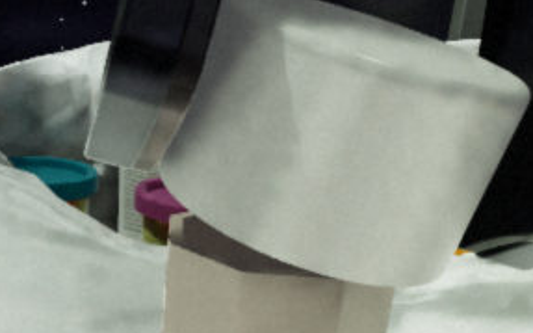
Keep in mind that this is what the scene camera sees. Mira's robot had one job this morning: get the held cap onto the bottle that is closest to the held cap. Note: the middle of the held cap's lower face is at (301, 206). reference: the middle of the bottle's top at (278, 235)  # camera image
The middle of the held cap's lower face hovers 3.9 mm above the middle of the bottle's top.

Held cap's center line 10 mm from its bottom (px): (338, 114)
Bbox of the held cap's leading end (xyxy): [159, 144, 446, 287]
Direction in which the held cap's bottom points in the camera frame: [-0.26, 0.85, 0.45]
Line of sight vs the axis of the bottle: 73°
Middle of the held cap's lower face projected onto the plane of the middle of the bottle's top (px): (296, 243)
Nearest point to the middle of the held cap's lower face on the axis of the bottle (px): (283, 199)
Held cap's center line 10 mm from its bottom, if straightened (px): (314, 107)
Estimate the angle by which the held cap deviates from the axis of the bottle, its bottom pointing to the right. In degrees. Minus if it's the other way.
-13
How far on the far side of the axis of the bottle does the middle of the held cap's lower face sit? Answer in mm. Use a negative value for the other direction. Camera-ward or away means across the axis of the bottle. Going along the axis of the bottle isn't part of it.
-2
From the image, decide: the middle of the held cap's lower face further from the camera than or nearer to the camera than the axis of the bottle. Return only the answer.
Nearer
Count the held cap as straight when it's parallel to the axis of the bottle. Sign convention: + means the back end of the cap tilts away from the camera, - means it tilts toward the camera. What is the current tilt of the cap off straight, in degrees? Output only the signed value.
-5
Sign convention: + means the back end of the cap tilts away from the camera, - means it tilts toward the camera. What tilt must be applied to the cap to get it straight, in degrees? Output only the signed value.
+5
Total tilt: 14°
